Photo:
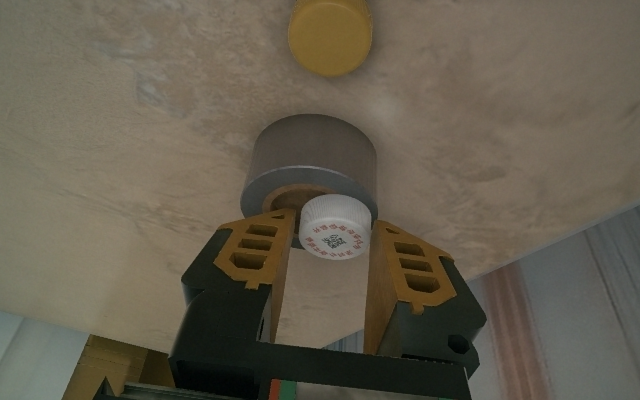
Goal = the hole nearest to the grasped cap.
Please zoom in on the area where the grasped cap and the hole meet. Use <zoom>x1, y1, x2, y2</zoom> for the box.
<zoom>230, 110, 450, 330</zoom>
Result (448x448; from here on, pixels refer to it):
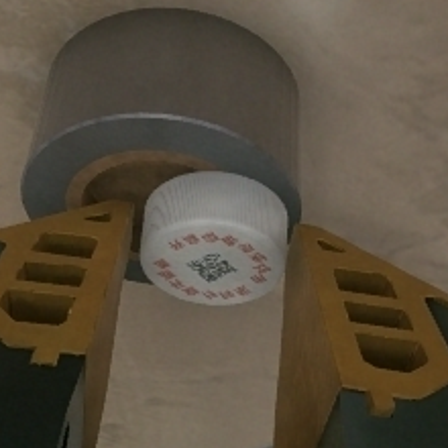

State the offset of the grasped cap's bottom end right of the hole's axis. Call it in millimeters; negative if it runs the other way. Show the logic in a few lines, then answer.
Leading end at [215, 217], hole at [159, 212]
Gap along the axis ≈ 0.5 mm
Pushed straight in, it lands at [215, 216]
Its miss has a component of 56.2 px right
Scale that way ≈ 4.67 px/mm
Offset = 56.2 / 4.67 = 12.0 mm
Answer: 12.0

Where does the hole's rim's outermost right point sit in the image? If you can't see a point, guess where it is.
[239, 220]

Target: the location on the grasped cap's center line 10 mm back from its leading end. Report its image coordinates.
[212, 256]

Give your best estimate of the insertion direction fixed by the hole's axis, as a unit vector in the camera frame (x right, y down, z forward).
[0.08, -0.78, 0.62]

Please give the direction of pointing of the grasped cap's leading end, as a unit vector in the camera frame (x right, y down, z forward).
[0.09, -0.76, 0.65]

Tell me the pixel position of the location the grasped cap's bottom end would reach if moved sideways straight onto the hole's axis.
[159, 214]

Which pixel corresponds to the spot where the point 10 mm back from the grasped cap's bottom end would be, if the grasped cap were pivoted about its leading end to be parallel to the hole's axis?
[213, 256]
